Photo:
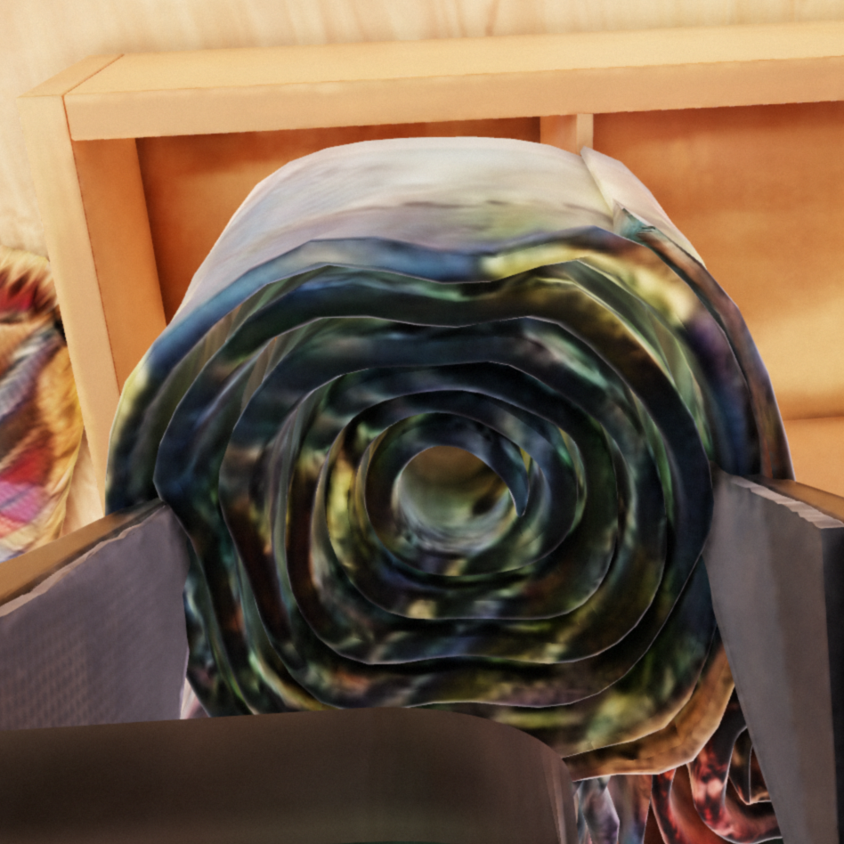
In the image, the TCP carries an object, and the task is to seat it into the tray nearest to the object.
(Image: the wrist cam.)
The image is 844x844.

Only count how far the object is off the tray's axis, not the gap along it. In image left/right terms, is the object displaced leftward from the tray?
No
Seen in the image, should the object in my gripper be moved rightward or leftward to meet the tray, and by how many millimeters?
Leftward, 17.7 mm
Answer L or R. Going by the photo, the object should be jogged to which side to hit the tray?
L
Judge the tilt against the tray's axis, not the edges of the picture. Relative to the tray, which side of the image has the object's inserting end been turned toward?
Right
